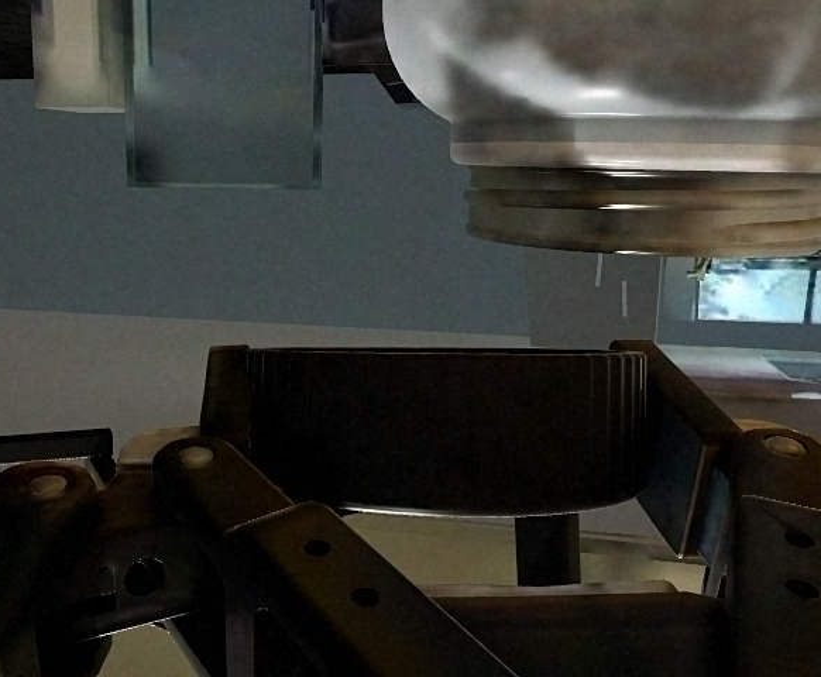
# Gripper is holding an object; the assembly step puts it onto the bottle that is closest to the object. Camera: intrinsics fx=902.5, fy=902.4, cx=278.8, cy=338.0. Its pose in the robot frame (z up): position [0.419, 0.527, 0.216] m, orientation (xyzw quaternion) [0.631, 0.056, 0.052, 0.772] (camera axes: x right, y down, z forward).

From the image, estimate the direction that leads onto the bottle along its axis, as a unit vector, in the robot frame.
[0.00, 0.00, -1.00]

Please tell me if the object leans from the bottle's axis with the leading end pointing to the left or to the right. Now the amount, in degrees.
left, 4 degrees

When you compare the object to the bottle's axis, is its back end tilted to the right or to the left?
right

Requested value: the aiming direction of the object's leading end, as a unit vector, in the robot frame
[0.02, -0.19, -0.98]

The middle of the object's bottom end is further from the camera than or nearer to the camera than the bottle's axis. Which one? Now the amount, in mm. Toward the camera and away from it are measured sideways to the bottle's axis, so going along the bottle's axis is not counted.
nearer, 15.1 mm

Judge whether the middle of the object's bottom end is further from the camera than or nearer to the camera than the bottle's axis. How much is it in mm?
nearer, 15.1 mm

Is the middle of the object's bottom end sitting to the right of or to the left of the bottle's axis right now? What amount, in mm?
left, 31.3 mm

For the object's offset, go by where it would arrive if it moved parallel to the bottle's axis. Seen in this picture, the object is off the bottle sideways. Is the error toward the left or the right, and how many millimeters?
Toward the left, 31.3 mm

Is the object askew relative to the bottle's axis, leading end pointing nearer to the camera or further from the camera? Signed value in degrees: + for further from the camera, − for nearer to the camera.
10

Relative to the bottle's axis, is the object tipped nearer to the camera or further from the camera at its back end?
nearer
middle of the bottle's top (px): [631, 240]
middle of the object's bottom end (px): [437, 349]
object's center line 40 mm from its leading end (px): [435, 578]
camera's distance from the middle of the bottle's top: 17.2 cm
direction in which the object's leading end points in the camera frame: [0.01, -1.00, -0.01]
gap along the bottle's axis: 19.2 mm
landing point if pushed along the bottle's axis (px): [443, 239]
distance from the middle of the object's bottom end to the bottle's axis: 34.8 mm
